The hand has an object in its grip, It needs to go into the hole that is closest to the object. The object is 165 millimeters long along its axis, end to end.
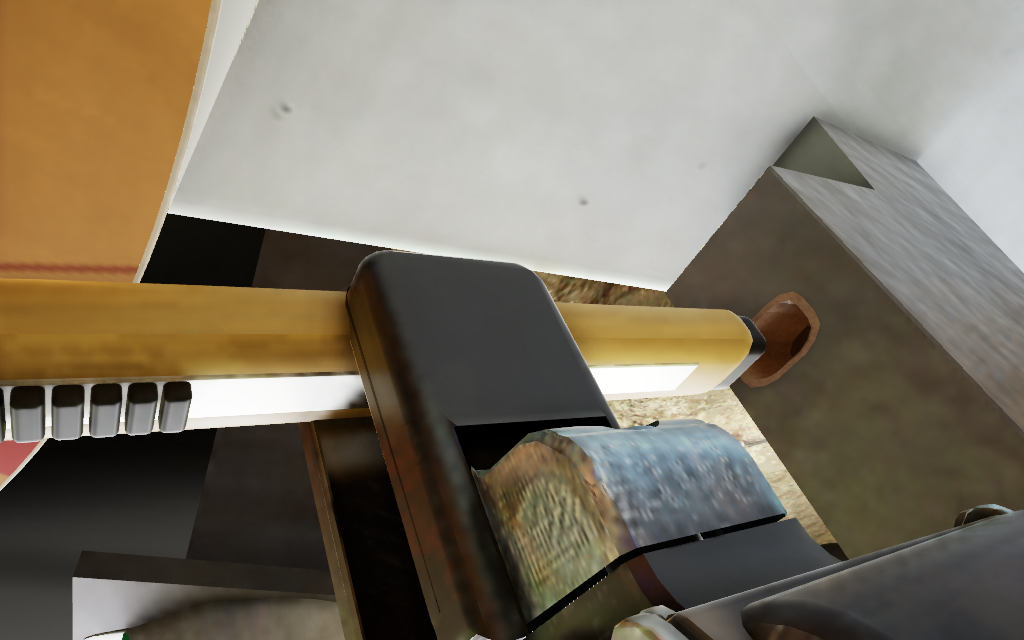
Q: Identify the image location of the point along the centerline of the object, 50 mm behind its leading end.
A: [464, 356]
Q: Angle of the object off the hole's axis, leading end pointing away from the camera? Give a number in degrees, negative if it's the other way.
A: -1
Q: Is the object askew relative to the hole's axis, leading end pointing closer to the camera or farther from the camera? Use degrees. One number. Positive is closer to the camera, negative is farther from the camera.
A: 1
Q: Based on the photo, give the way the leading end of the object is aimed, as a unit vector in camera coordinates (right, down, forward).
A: [0.83, 0.02, 0.55]
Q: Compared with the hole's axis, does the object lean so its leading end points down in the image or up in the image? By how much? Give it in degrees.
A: Down, 1 deg
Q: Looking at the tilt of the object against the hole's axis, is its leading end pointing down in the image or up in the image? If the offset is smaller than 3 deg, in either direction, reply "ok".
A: ok
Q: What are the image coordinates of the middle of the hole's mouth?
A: [772, 341]
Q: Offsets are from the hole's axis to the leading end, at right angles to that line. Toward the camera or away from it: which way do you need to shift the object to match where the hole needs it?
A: Away
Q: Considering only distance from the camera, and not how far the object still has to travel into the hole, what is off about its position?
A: It is too close to the camera
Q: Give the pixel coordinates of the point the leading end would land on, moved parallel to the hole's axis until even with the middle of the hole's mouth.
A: [796, 351]
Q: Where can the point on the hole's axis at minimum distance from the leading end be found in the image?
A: [714, 342]
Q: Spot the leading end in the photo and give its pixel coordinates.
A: [738, 353]
